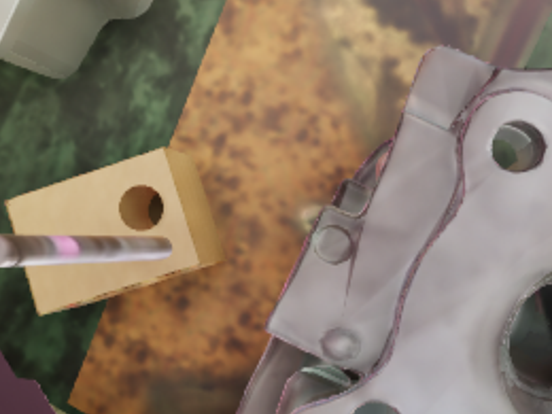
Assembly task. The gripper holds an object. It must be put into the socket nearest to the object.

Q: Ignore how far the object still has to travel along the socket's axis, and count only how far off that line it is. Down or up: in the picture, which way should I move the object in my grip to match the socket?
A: up
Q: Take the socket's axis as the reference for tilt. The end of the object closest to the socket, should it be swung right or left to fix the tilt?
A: It should be swung left.
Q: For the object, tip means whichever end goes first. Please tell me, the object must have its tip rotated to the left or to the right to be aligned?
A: To the left.
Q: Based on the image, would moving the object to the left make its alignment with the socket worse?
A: No
